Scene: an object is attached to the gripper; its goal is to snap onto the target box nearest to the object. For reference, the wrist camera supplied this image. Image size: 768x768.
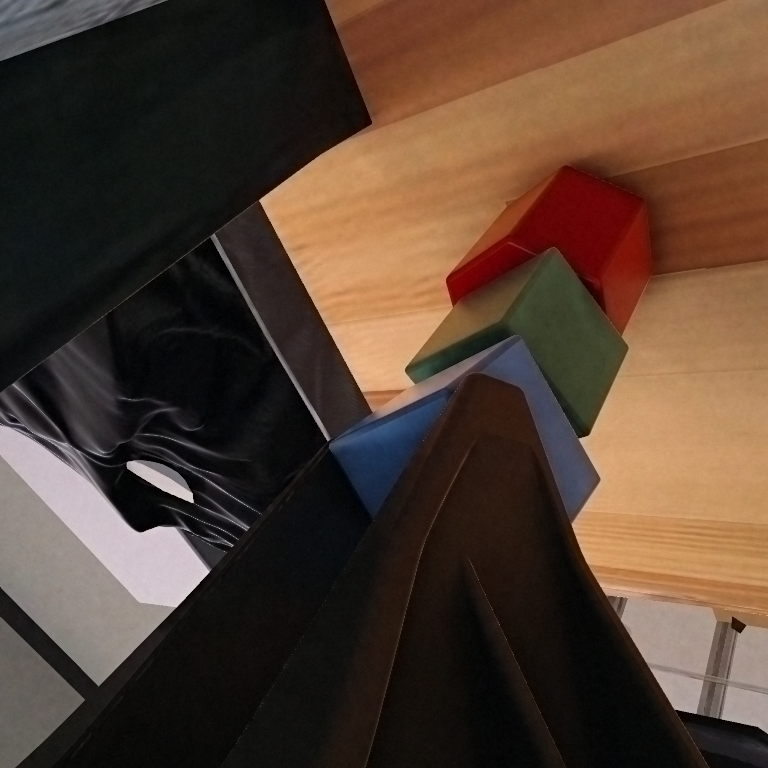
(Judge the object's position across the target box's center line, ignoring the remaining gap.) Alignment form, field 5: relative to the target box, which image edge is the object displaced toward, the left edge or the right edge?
Right edge
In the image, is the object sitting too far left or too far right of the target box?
Right
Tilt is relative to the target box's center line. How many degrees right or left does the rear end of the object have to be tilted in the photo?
9° right.
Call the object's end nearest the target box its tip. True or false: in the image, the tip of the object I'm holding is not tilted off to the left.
True
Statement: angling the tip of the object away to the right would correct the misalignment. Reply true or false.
false
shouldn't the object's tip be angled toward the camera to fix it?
yes
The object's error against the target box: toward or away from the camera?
Toward
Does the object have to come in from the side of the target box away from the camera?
No
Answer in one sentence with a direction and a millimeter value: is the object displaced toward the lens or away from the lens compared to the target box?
It is displaced 2.4 mm toward the lens.
